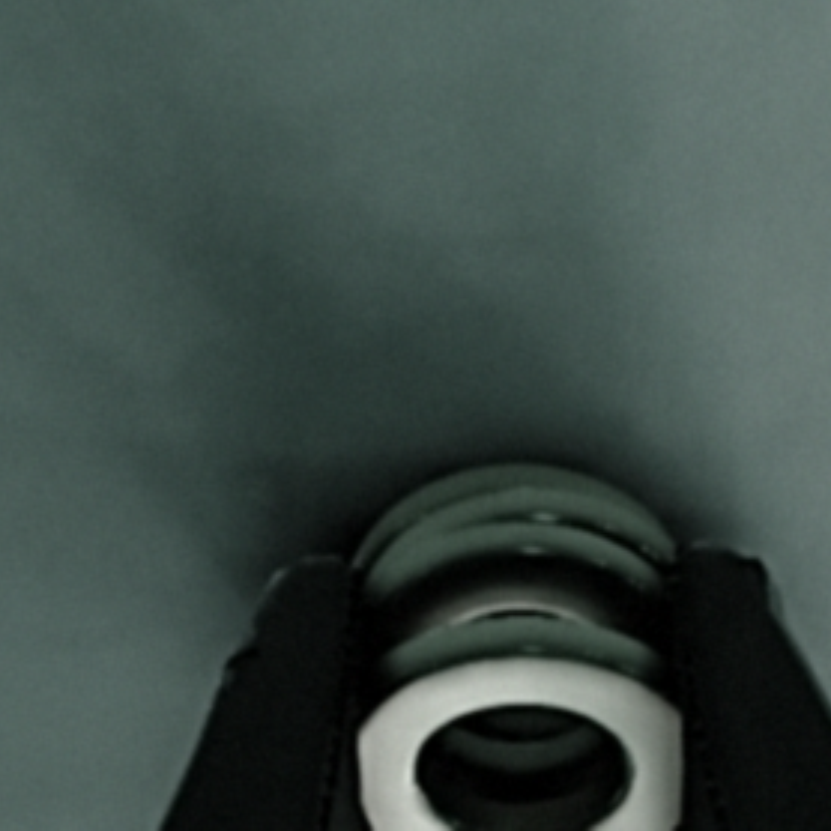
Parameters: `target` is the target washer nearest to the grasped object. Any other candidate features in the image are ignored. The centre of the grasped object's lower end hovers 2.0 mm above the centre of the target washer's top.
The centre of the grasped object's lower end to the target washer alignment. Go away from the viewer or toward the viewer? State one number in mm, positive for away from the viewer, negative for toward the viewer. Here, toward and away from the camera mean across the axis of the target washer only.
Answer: -0.5

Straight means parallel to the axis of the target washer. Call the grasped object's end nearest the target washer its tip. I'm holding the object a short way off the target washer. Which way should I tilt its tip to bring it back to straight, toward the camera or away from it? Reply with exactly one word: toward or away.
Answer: away

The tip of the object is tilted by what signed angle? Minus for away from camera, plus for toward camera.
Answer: +8.5°
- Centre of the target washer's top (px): (519, 695)
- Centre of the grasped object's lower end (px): (519, 736)
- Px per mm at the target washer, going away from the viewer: 14.5
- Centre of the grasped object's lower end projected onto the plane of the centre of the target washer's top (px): (518, 702)
